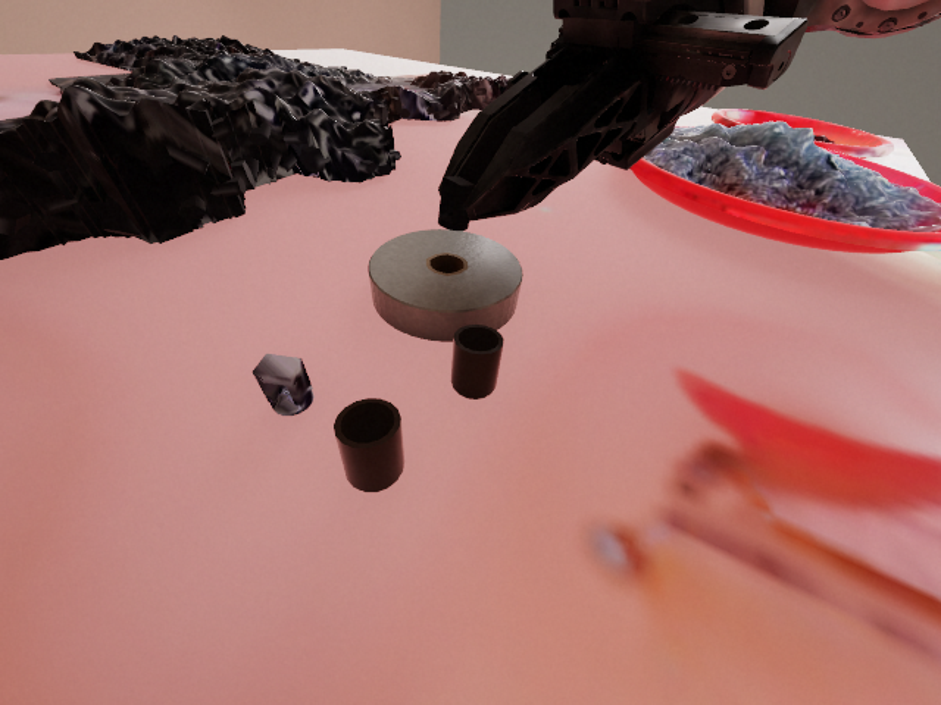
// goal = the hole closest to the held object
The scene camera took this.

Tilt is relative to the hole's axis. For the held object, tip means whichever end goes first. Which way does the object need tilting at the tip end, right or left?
Right

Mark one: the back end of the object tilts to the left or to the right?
right

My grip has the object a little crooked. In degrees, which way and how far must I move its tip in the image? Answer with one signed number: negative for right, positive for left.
-6°

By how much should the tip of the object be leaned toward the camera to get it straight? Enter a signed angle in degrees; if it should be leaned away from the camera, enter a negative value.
-6°

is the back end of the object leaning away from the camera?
yes

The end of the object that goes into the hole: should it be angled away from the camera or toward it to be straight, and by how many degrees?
Away from the camera, 6°

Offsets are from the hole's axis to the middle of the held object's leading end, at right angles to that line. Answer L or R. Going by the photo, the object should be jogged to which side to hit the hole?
L

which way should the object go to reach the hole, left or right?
left

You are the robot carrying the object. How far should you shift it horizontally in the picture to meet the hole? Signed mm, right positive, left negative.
-1.7 mm
